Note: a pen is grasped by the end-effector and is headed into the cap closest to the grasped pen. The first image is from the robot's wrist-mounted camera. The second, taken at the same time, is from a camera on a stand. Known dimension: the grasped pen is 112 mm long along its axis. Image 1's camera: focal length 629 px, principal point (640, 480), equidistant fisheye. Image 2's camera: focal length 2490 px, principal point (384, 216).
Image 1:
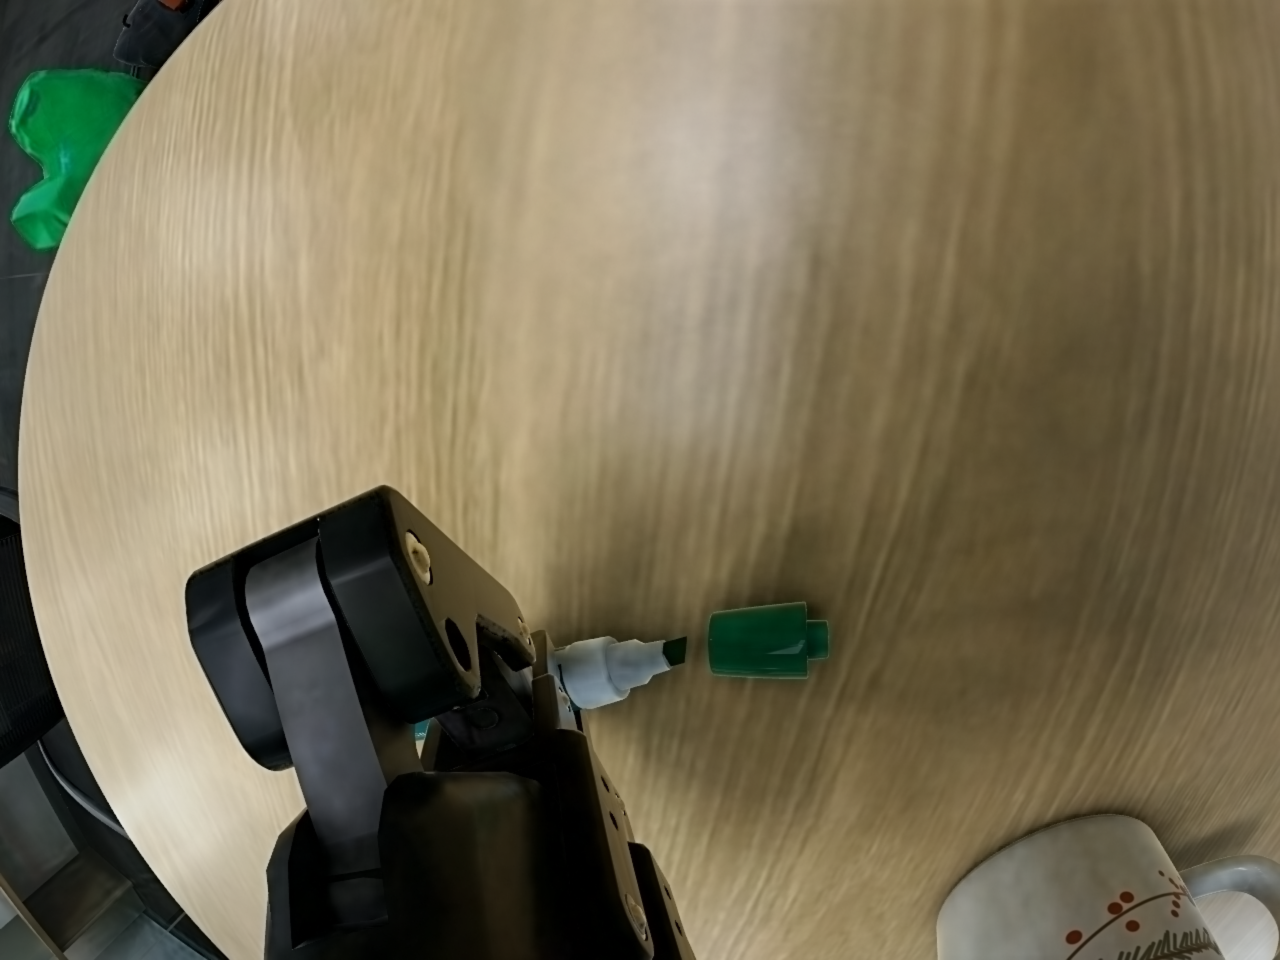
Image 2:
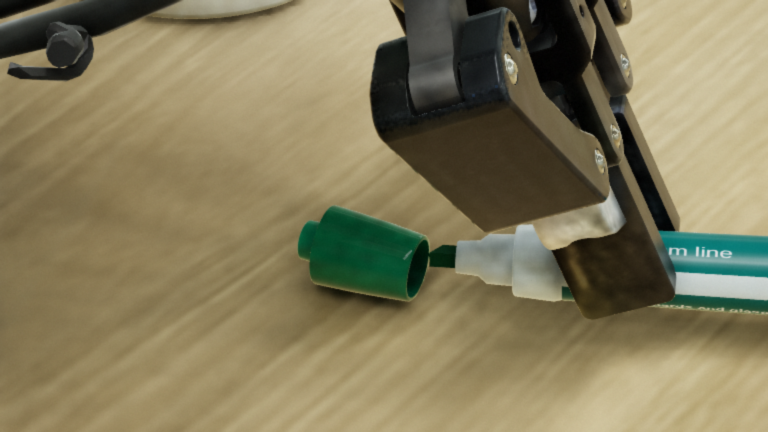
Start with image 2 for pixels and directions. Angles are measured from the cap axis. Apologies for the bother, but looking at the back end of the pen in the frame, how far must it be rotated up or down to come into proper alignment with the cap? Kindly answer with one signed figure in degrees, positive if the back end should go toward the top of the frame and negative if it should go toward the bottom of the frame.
-11.0°
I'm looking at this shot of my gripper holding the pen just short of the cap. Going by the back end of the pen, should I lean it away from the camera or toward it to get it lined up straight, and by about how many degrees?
Toward the camera, 9.9°
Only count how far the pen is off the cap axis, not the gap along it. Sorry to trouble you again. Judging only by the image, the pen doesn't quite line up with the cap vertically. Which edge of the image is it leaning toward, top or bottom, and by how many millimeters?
Top, 3 mm
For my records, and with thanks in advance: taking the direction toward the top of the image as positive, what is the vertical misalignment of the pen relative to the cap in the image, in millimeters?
+3 mm
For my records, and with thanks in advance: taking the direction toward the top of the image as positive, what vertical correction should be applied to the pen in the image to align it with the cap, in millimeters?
-3 mm
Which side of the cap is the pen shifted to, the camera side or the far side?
The camera side, 8 mm.
